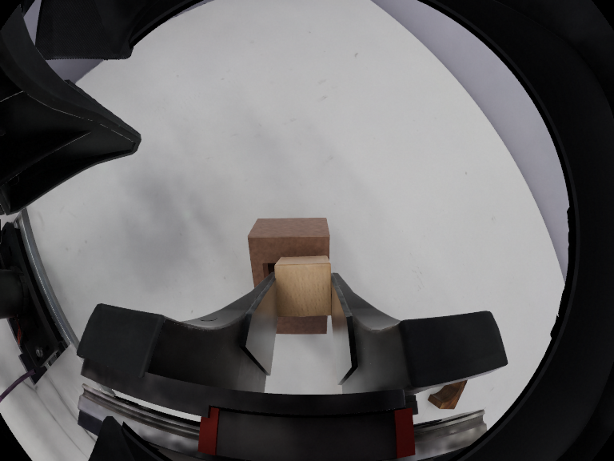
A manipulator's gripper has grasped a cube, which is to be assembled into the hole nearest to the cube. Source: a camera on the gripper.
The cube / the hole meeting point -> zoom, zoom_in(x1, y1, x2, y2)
zoom_in(220, 210, 390, 380)
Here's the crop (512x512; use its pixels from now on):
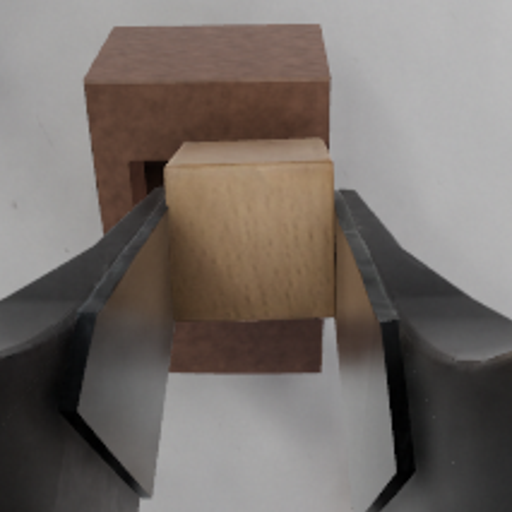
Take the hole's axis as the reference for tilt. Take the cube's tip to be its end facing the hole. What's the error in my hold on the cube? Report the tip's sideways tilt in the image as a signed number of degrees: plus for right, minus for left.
2.2°
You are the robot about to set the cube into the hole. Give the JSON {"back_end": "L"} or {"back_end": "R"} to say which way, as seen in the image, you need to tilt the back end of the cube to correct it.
{"back_end": "R"}
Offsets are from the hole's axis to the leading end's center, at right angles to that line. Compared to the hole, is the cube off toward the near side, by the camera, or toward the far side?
Toward the near side, 11.6 mm.
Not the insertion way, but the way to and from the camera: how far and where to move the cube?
11.6 mm farther from the camera
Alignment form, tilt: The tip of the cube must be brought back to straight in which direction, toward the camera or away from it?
The tip must be brought back 19.5° toward the camera.
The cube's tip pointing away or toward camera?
away
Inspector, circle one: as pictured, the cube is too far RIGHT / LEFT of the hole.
Right
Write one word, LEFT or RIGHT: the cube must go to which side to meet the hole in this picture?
LEFT
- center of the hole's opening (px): (200, 218)
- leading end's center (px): (255, 207)
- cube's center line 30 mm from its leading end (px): (251, 244)
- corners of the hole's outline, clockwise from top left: (128, 160), (266, 160), (268, 270), (140, 270)
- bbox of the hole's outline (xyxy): [128, 160, 268, 270]
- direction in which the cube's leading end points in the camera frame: [0.02, -0.04, 1.00]
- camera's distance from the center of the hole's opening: 18.2 cm
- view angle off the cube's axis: 13.2 degrees
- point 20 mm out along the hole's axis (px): (193, 268)
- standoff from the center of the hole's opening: 11.0 mm
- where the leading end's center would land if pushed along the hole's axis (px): (256, 181)
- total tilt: 19.6 degrees
